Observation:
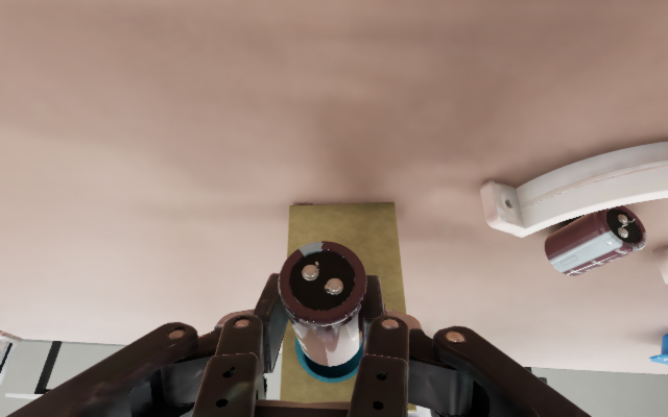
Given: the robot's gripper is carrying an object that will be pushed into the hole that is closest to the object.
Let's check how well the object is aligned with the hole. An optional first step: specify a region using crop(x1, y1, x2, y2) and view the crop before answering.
crop(250, 247, 420, 417)
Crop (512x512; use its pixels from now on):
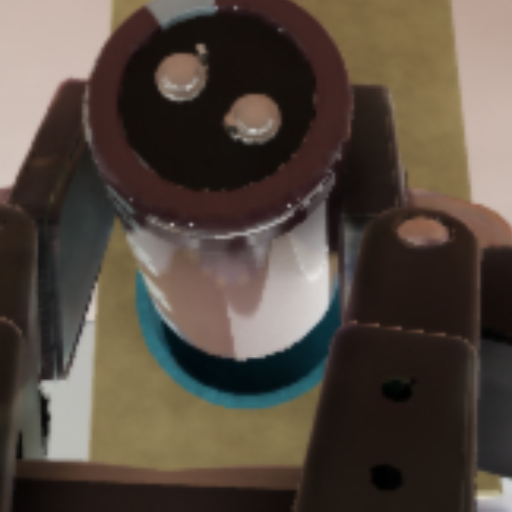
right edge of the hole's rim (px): x=349, y=285
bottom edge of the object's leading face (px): x=242, y=360
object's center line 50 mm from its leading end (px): x=222, y=130
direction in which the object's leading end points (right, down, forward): [0.04, 0.57, 0.82]
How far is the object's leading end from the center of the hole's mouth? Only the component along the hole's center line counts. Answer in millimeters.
Can't tell exactly when looking along the axis: about 3 to 24 mm. A look from the side would settle it.
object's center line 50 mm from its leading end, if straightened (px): x=219, y=170
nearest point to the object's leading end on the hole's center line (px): x=243, y=270
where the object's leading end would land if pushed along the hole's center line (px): x=247, y=273
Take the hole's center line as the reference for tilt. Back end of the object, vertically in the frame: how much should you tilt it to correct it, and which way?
6°, down
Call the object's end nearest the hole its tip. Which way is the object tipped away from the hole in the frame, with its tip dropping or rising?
dropping
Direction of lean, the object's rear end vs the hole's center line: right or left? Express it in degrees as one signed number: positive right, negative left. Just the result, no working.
0
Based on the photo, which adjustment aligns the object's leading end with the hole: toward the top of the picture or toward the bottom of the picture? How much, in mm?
down, 1.9 mm
